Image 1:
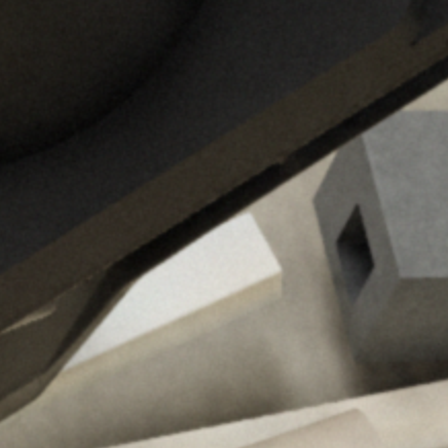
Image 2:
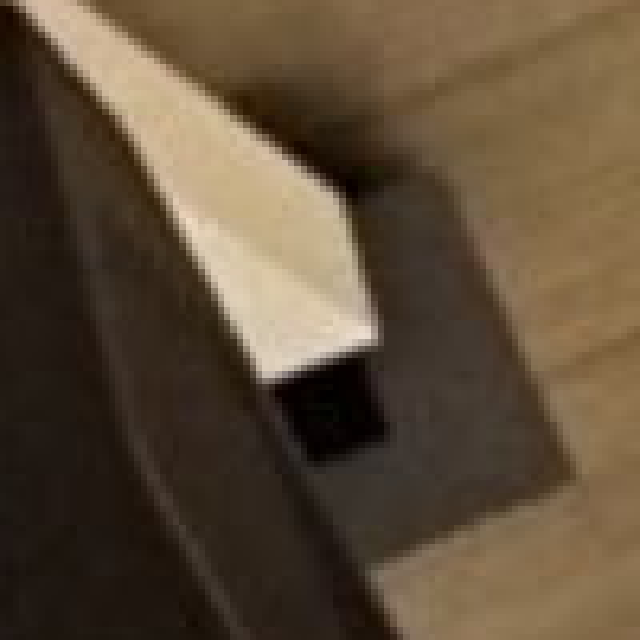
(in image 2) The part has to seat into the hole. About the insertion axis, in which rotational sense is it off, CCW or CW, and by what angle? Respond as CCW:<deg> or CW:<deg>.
CW:5

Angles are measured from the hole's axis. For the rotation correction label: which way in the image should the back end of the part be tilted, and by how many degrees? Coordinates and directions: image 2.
Right, 21°

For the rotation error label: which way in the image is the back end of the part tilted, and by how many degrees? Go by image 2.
Left, 21°

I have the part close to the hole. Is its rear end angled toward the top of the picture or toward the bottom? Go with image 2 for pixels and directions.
Top

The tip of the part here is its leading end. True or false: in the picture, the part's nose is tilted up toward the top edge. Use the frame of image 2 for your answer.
False

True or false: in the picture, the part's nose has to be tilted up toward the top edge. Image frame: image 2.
True

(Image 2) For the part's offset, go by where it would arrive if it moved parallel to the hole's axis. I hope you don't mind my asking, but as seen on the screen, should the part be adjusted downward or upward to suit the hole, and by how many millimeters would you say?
Downward, 5.3 mm

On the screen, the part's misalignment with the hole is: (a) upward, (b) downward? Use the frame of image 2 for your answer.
(a) upward

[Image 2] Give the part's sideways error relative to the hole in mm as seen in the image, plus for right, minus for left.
+1.4 mm

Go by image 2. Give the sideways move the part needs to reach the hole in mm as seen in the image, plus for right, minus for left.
-1.4 mm
